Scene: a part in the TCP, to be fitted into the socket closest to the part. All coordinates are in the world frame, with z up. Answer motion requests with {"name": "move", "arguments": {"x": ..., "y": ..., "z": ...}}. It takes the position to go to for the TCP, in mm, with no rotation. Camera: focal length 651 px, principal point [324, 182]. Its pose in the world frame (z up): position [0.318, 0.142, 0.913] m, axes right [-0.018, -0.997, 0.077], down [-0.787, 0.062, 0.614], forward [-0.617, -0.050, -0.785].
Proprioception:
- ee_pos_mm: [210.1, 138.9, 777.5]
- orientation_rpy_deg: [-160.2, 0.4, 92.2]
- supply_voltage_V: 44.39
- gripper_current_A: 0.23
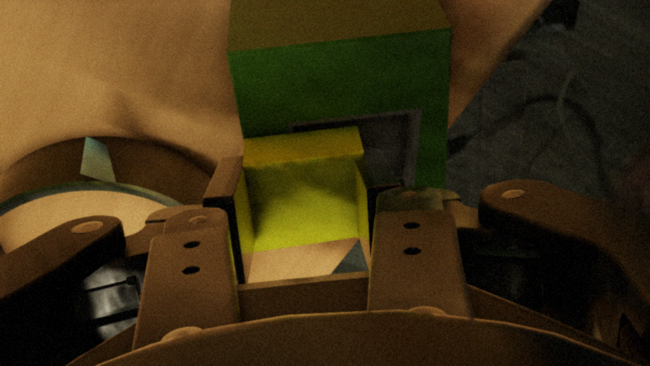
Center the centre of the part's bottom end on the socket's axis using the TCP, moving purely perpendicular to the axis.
{"name": "move", "arguments": {"x": 210.6, "y": 124.8, "z": 777.5}}

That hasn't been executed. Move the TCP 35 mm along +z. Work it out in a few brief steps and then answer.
Now at [210.1, 138.9, 777.5]
Move by [0.0, 0.0, 35.0]
x: 210.1 + 0.0 = 210.1
y: 138.9 + 0.0 = 138.9
z: 777.5 + 35.0 = 812.5
=> {"name": "move", "arguments": {"x": 210.1, "y": 138.9, "z": 812.5}}
